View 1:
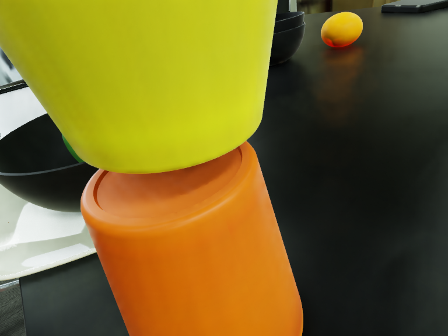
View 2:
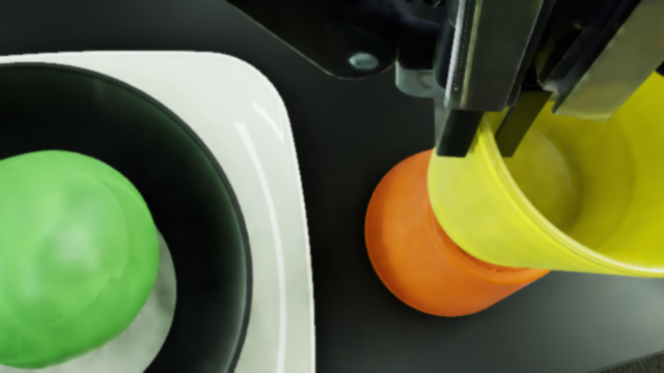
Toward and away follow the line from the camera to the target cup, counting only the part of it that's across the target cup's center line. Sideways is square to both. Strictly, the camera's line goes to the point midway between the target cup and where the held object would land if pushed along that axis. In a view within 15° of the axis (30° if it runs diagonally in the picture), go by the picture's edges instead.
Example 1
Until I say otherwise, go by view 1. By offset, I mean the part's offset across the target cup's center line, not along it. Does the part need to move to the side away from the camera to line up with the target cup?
No

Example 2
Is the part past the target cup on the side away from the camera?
Yes

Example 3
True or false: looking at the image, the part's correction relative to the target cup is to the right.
False

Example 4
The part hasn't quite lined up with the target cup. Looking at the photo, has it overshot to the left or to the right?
It has overshot to the right.

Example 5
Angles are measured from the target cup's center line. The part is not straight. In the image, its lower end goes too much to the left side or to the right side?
left

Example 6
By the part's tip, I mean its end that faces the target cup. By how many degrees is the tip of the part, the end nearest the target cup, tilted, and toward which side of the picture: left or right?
4° to the left

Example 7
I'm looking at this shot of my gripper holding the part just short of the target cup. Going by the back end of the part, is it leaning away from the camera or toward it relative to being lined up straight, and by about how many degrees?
Toward the camera, 3°
